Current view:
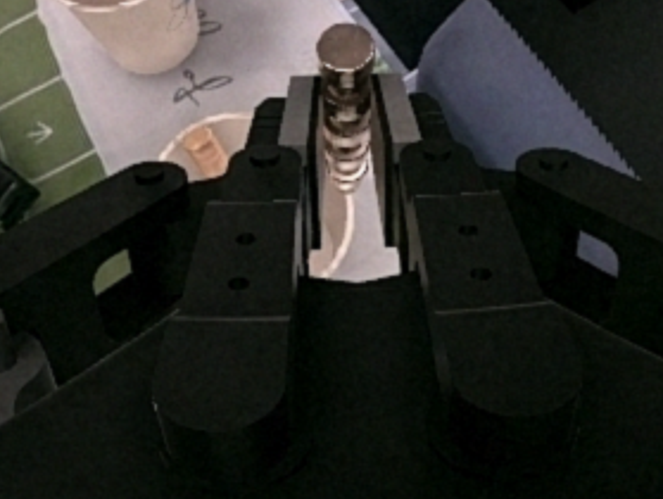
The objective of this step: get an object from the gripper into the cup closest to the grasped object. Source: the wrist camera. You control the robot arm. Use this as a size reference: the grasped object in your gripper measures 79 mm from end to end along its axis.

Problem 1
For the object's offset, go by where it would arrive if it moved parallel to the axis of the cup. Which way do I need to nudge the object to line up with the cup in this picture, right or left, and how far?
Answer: Left, 33.6 mm
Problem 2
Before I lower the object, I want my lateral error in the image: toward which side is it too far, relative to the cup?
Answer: The right.
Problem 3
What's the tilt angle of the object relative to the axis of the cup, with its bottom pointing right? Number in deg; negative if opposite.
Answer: -1
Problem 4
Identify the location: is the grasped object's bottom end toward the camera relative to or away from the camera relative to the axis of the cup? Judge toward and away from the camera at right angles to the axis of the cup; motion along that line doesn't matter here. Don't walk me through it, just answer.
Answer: toward
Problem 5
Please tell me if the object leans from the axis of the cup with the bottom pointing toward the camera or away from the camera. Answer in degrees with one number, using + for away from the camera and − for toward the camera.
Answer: -1
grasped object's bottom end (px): [347, 181]
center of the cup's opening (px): [246, 206]
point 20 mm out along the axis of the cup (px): [236, 189]
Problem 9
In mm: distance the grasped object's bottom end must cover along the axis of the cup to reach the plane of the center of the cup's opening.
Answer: Can't tell exactly at this size: roughly 43 to 71 mm. A closer look would help.
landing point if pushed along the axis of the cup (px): [350, 223]
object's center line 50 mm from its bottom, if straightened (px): [342, 113]
